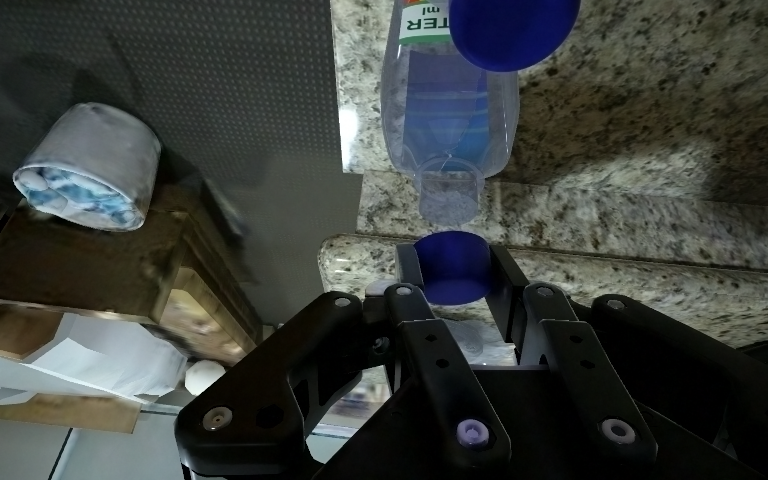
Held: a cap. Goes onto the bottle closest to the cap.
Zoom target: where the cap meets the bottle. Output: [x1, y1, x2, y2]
[370, 140, 560, 330]
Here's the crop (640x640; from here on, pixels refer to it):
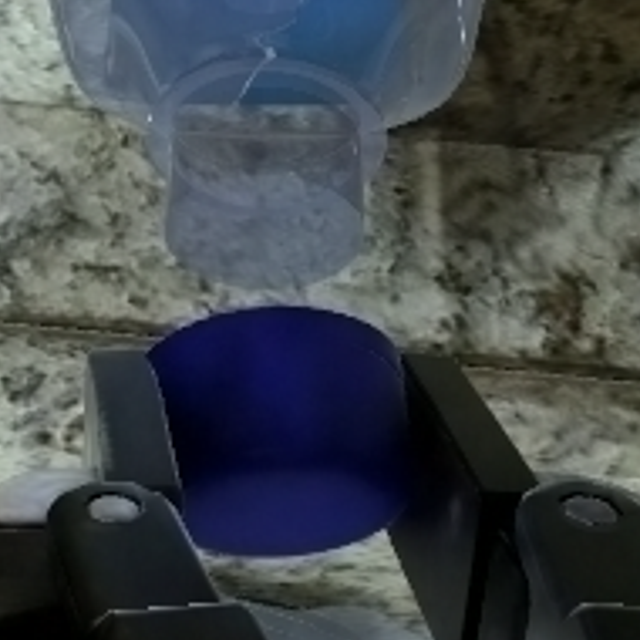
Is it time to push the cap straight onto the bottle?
Not yet. Tilt the cap's tail end 5° to the left, pivoting on its leading end. Move the cap 1 mm to the left and 2 mm away from the viewer. Then guide it straight on.
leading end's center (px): [266, 372]
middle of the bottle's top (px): [263, 235]
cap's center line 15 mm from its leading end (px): [277, 488]
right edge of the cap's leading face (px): [399, 364]
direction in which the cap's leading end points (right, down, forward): [0.00, -0.85, 0.52]
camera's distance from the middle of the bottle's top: 18.4 cm
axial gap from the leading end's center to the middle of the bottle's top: 21 mm
